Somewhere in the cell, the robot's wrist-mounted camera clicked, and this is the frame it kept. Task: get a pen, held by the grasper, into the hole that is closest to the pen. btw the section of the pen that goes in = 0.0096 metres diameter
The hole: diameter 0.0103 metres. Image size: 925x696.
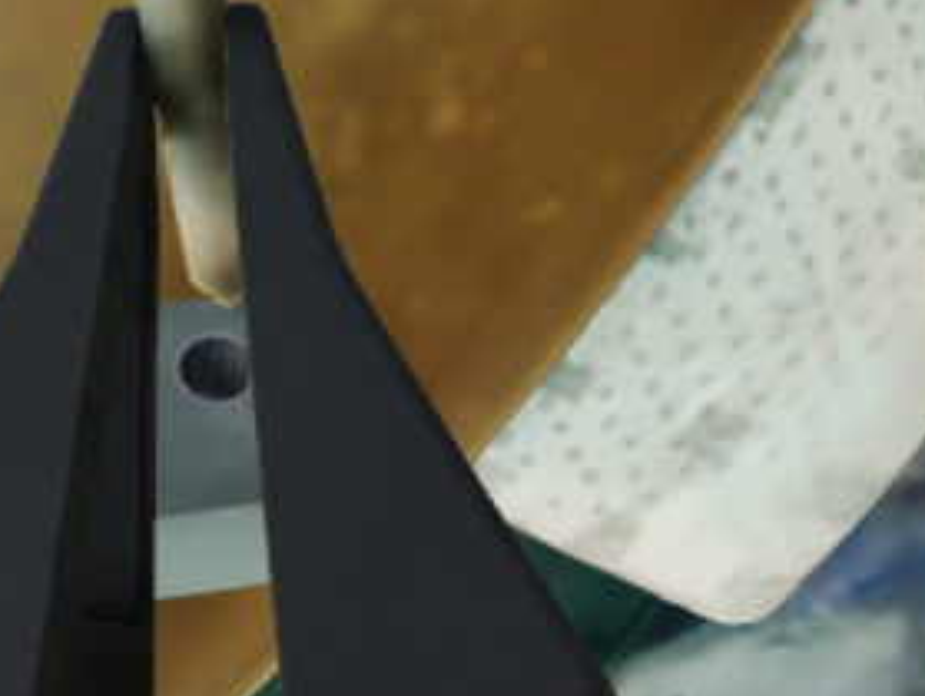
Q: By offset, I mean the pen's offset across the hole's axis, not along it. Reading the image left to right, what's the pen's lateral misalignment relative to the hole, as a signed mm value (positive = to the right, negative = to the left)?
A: +1.0 mm
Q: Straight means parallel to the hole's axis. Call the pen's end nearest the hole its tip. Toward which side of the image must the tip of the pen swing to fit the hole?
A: Left
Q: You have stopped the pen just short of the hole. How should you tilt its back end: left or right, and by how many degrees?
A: Right, 6°
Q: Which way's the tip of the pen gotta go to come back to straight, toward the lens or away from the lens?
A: Toward
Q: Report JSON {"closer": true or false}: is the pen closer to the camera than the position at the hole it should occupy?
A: {"closer": false}
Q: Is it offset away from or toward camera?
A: Away
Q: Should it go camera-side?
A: Yes.
